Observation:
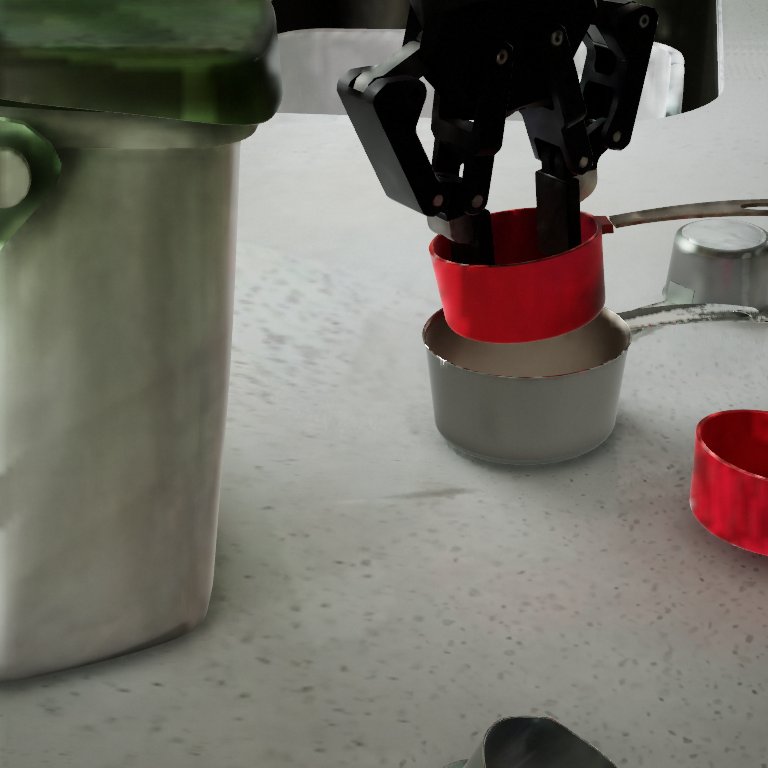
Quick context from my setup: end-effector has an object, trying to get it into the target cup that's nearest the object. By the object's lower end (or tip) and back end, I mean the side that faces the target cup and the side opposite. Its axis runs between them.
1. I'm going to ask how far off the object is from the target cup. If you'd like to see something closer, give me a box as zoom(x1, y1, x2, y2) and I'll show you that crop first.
zoom(330, 100, 720, 490)
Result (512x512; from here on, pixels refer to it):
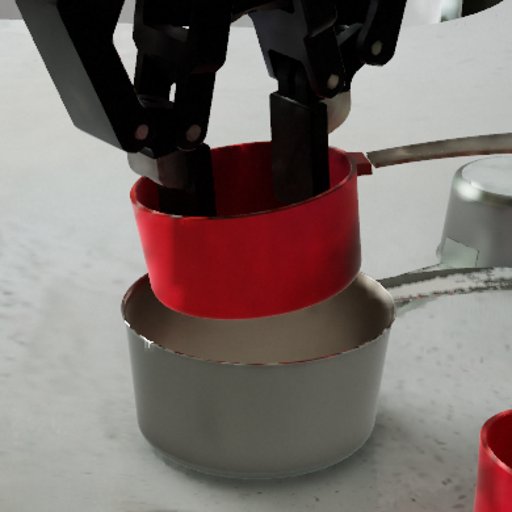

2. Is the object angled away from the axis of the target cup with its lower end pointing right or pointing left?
Right

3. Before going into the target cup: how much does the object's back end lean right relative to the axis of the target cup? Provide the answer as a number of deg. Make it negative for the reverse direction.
-8

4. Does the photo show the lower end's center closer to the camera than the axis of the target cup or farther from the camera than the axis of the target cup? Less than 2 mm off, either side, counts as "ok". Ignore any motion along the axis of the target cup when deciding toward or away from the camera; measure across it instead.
ok

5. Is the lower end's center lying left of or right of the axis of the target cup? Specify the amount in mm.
0 mm

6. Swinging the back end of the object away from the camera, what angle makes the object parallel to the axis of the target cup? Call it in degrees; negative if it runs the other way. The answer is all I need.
-4

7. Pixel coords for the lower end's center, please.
(257, 282)

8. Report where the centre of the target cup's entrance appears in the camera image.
(258, 305)

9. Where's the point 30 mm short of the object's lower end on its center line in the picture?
(246, 195)

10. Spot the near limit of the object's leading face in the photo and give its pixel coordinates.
(255, 321)

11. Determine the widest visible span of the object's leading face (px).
202 px

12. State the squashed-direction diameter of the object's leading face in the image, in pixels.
73 px

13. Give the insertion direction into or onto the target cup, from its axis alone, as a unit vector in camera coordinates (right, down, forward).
[0.03, 0.88, 0.47]

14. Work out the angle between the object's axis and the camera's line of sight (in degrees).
69 degrees

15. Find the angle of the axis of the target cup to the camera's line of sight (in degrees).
64 degrees

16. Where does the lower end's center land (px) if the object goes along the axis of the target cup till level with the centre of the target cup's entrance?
(257, 303)
